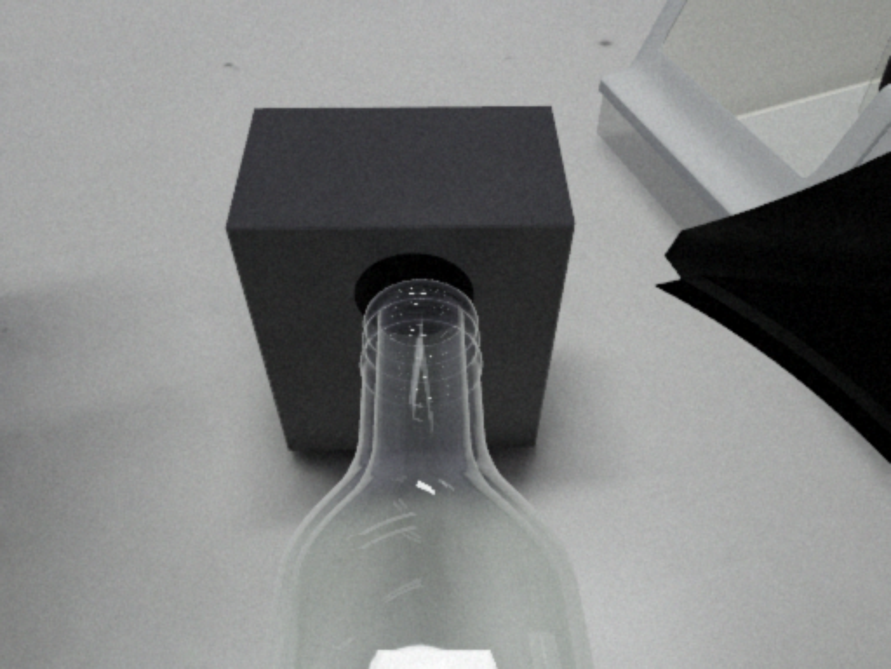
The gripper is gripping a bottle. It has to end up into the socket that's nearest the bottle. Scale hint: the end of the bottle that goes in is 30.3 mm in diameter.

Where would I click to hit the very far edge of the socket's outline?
(414, 335)
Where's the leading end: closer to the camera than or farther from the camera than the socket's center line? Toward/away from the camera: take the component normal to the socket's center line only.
farther
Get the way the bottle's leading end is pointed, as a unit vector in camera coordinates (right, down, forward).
[-0.03, -0.75, 0.66]
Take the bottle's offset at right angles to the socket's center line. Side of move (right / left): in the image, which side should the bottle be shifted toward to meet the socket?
Left
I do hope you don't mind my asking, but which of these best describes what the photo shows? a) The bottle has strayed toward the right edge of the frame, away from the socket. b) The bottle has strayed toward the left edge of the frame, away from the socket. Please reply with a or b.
a
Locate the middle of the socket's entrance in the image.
(414, 296)
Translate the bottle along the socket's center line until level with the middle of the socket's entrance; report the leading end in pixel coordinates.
(420, 308)
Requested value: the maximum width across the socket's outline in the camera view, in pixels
119
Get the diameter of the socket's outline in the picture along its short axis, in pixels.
82
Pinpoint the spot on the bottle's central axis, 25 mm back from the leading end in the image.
(421, 392)
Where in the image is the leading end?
(420, 316)
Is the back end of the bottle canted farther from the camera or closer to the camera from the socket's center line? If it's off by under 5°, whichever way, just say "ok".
ok
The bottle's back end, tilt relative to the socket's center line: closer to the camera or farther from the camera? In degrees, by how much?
1° closer
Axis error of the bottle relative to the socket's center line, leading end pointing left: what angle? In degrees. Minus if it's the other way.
0
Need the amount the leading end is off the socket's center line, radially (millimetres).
4.9
